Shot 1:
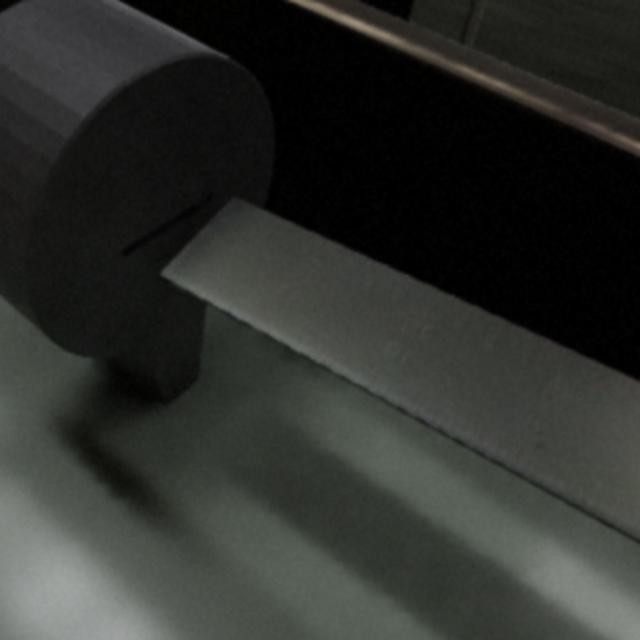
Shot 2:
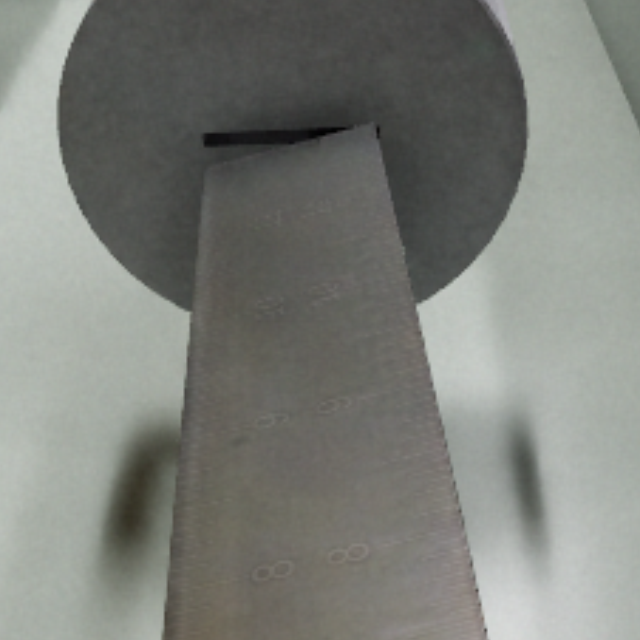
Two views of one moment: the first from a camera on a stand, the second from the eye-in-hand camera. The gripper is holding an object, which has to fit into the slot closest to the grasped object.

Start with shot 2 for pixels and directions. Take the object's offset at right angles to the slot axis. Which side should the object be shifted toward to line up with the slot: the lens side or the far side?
the far side

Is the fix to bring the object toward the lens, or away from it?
Away from the lens, 2.1 mm.

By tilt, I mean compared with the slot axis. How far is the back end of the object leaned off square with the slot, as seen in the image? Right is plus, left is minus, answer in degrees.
4°

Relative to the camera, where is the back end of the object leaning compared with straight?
Toward the camera

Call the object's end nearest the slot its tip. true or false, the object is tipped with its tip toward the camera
false

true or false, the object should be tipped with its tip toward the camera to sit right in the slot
true

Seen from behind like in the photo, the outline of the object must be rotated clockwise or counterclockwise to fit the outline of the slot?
clockwise
